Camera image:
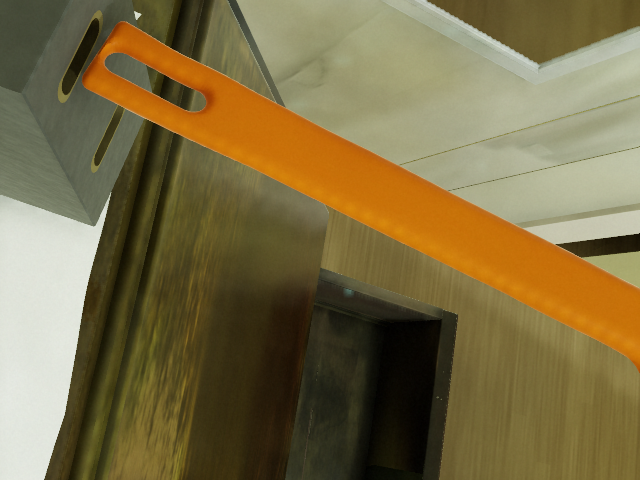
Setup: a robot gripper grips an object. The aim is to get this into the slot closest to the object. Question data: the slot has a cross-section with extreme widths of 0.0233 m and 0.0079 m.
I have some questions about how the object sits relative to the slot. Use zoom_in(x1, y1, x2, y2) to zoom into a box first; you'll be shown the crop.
zoom_in(0, 0, 390, 390)
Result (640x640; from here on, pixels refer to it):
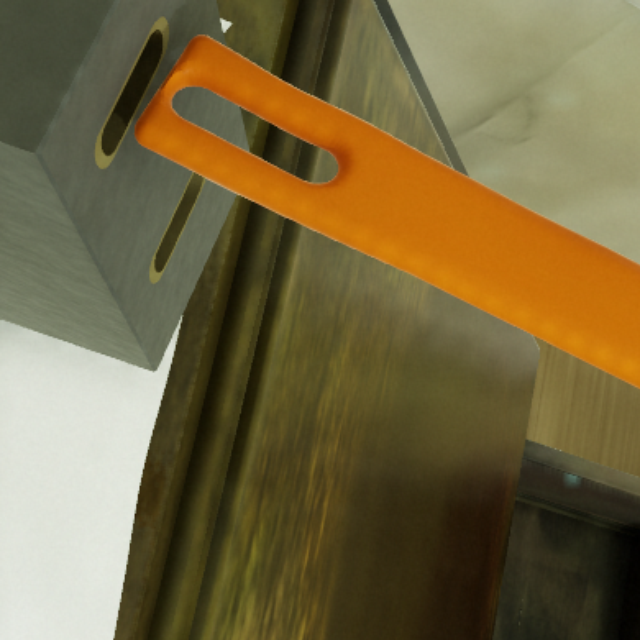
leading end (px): (161,84)
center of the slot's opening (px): (133,92)
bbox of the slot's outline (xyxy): [101, 29, 163, 156]
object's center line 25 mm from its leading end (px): (301,157)
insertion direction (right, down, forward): [-0.95, -0.32, 0.01]
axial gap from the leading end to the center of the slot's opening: 3.8 mm
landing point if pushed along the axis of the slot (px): (139,77)

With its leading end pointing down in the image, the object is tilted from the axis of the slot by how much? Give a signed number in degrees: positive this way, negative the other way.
-9

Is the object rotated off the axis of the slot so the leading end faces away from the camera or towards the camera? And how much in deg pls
7 deg towards

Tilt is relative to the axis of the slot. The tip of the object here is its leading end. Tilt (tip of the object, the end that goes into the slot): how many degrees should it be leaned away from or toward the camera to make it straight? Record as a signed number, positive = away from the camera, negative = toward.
7°

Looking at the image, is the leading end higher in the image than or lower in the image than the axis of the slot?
higher

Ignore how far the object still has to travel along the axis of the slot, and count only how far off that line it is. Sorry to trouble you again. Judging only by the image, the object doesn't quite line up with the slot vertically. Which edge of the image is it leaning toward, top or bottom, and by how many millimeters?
Top, 2.7 mm

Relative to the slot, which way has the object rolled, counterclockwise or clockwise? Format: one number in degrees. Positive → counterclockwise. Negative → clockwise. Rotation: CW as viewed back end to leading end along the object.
-3
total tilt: 11 deg
